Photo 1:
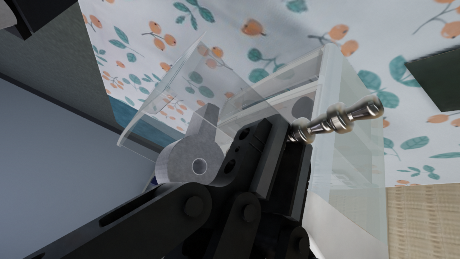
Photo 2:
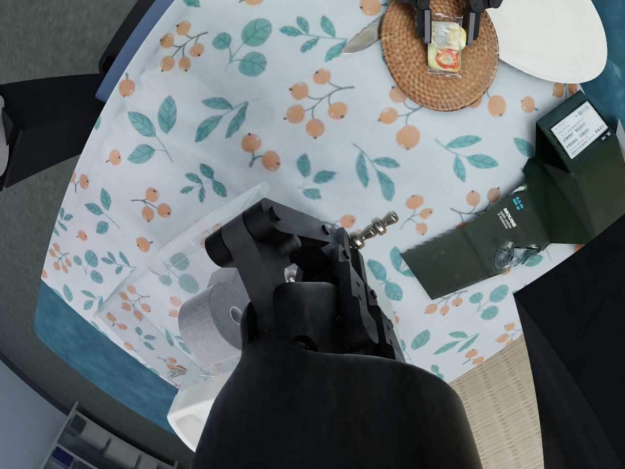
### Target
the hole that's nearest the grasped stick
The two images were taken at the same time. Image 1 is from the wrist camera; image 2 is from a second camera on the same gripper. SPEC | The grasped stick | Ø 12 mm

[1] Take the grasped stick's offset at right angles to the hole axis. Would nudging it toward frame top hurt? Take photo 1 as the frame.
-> Yes
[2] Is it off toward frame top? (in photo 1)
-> Yes
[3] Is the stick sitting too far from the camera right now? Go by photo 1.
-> No
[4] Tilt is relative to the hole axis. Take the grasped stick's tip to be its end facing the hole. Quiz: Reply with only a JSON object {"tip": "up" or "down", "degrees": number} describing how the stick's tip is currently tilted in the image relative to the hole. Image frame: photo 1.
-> {"tip": "down", "degrees": 7}
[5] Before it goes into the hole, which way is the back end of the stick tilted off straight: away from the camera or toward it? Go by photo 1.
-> The back end is tilted 4° away from the camera.
